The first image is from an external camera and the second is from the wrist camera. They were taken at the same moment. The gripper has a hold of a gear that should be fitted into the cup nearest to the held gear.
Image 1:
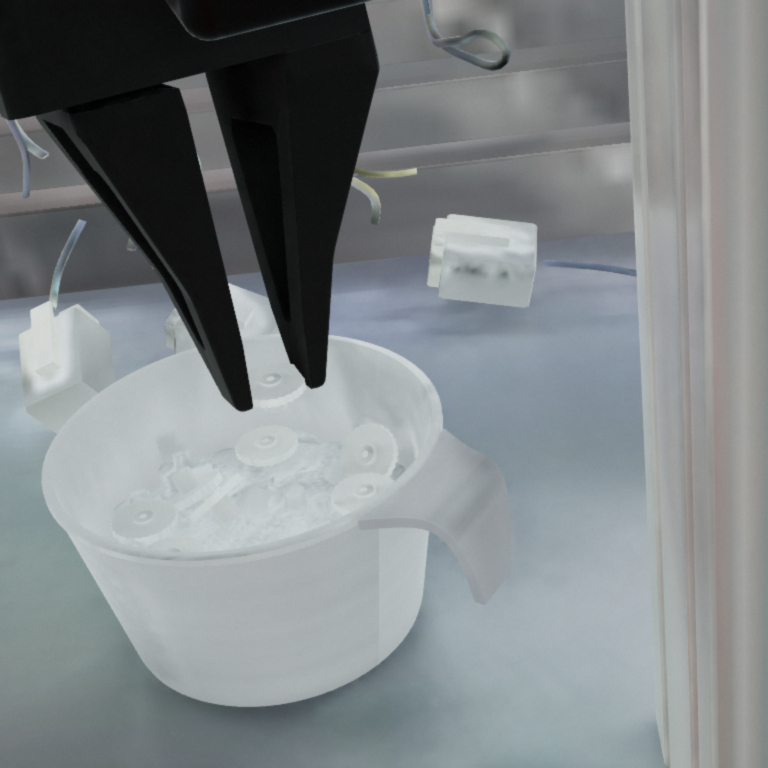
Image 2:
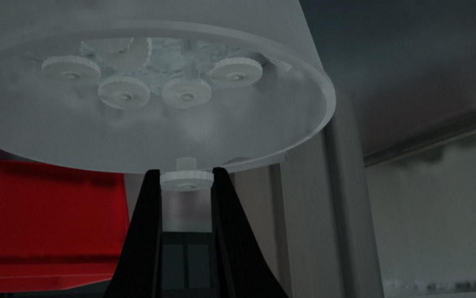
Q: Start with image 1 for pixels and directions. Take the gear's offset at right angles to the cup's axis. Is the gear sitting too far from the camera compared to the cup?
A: No
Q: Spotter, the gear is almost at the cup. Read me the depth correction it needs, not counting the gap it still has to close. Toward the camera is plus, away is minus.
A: -4.0 mm
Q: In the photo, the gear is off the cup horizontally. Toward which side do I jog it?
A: The left side
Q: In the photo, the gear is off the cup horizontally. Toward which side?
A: The right side
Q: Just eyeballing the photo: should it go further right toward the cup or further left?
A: It should go further left.
